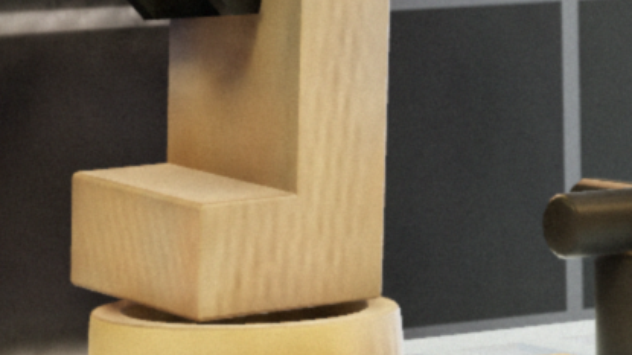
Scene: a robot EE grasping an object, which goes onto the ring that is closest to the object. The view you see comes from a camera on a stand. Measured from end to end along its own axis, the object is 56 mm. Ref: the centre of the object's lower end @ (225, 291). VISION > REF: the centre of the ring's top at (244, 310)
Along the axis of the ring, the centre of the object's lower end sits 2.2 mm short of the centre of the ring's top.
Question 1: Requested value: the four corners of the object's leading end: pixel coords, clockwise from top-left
(68, 285), (250, 263), (383, 298), (197, 323)
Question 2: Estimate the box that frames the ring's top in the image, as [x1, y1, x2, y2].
[89, 290, 400, 332]
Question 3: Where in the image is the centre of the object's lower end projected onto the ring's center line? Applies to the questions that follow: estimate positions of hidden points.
(244, 293)
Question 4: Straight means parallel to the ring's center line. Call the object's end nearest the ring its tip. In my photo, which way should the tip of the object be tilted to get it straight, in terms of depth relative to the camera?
Toward the camera
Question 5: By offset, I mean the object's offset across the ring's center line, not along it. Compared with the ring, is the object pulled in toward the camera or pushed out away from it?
Pushed out
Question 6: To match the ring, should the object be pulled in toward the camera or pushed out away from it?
Pulled in
